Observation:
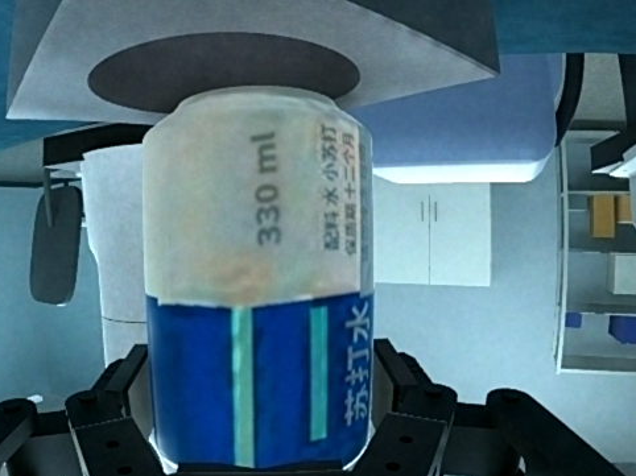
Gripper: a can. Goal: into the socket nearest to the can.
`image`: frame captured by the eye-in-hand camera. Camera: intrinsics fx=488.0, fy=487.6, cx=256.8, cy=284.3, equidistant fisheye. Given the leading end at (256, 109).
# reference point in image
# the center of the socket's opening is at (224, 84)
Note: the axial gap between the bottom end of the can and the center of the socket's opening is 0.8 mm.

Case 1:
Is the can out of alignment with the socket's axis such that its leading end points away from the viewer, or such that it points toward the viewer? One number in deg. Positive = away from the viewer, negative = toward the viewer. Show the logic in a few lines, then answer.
If it were straight, the can would be seen about 76° from end-on
It's seen about 75° from end-on
Its back end leans 76 - 75 = 1° toward the viewer, so its leading end points away from the viewer
=> +1
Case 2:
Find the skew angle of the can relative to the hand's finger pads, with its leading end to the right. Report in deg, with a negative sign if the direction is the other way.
0
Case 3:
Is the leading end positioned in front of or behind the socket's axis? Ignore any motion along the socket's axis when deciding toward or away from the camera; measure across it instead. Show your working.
Leading end at (256, 109), socket at (224, 84)
Gap along the axis ≈ 0.8 mm
Pushed straight in, it lands at (256, 106)
Its miss has a component of 22.3 px away from the viewer
Scale that way ≈ 0.99 px/mm
Offset = 22.3 / 0.99 = 22.5 mm
=> behind
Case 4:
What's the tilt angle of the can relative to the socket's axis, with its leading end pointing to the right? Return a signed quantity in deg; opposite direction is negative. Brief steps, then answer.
Leading end at (256, 109)
50 mm back along its center line: (259, 278)
If it were straight, that would be at (259, 278)
The difference has a component of 0.5 px to the left
At about 3.44 px/mm, that's 0.5 / 3.44 = 0.1 mm
Its back end leans asin(0.1 / 50) = 0° that way
=> 0
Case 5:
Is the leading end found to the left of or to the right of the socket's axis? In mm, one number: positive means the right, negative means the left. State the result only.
+8.6
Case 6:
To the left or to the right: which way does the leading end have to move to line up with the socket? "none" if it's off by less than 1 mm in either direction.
left
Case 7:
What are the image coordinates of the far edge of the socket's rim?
(228, 115)
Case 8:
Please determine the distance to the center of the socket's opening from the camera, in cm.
12.5 cm
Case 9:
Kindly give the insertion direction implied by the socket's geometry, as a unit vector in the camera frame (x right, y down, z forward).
[-0.02, -0.99, -0.11]
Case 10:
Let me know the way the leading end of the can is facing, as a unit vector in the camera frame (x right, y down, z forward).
[-0.02, -0.99, -0.10]
